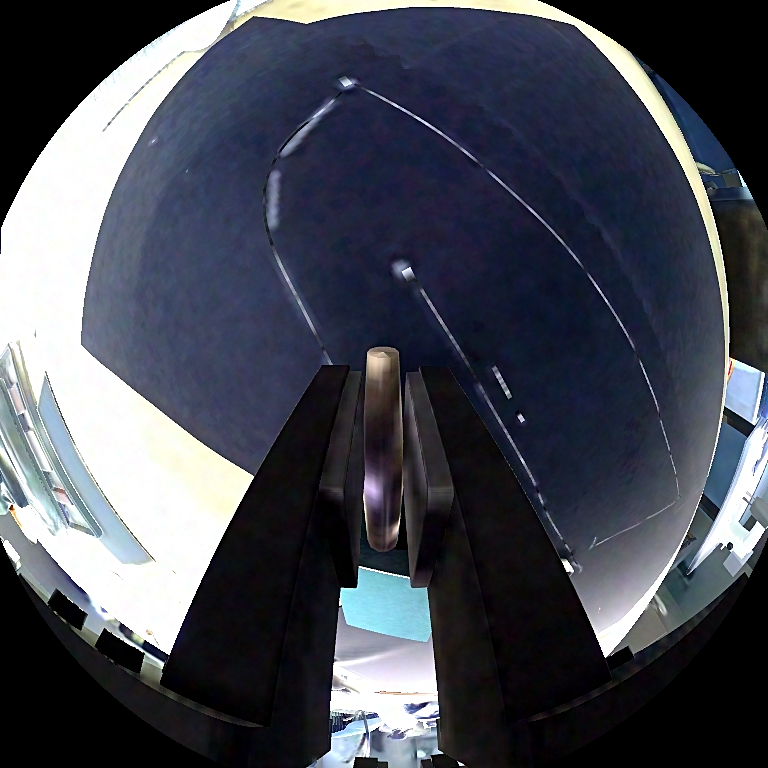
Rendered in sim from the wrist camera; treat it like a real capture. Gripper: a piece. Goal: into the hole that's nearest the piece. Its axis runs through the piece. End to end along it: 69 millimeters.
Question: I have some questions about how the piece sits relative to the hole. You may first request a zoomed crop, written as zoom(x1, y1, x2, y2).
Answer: zoom(330, 450, 500, 620)
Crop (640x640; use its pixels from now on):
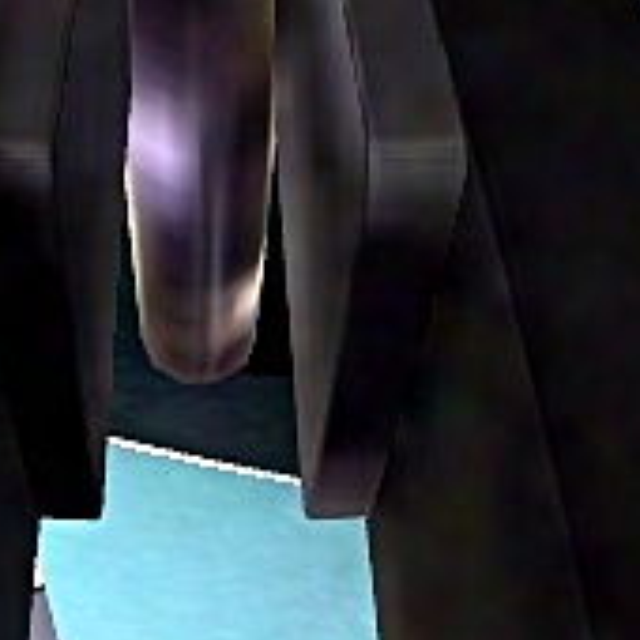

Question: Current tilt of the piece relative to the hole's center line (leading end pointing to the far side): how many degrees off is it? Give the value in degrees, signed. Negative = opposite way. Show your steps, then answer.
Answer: Leading end at (198,336)
30 mm back along its center line: (198,132)
If it were straight, that would be at (199,94)
The difference has a component of 35.1 px to the near side
At about 8.3 px/mm, that's 35.1 / 8.3 = 4.2 mm
Its rear end leans asin(4.2 / 30) = 8° that way, so its leading end points to the far side
Answer: 8

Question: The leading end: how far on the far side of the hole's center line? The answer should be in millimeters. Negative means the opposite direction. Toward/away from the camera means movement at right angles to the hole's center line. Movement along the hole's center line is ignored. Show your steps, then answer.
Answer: Leading end at (198,336), hole at (268,324)
Gap along the axis ≈ 1.3 mm
Pushed straight in, it lands at (198,344)
Its miss has a component of 22.1 px to the near side
Scale that way ≈ 7.83 px/mm
Offset = 22.1 / 7.83 = 2.8 mm
Answer: -2.8
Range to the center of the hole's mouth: 10.8 cm
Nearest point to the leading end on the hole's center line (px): (269,316)
